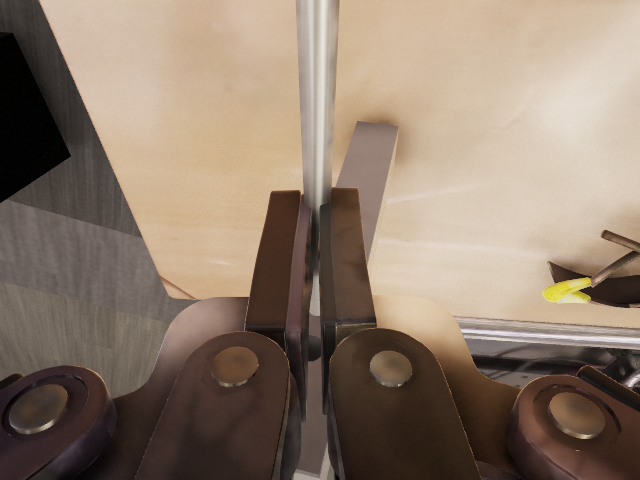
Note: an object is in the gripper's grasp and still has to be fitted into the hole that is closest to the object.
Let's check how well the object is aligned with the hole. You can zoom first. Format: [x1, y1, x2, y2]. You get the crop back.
[240, 240, 390, 390]
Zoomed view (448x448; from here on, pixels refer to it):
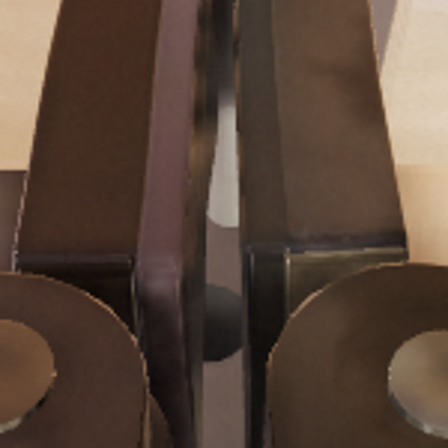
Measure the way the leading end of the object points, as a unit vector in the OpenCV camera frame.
[0.02, 0.61, 0.79]
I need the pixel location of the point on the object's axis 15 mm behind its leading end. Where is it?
(226, 106)
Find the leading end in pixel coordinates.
(231, 206)
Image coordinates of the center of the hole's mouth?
(207, 321)
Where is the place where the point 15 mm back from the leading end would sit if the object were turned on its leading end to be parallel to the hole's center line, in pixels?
(225, 96)
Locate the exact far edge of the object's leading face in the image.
(229, 182)
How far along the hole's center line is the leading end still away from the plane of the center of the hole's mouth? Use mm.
20 mm
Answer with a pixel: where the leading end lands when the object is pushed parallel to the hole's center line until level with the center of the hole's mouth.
(236, 320)
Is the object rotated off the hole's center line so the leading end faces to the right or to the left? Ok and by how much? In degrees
0 degrees
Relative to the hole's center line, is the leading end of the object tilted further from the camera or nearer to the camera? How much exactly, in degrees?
3 degrees further
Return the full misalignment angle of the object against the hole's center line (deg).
3
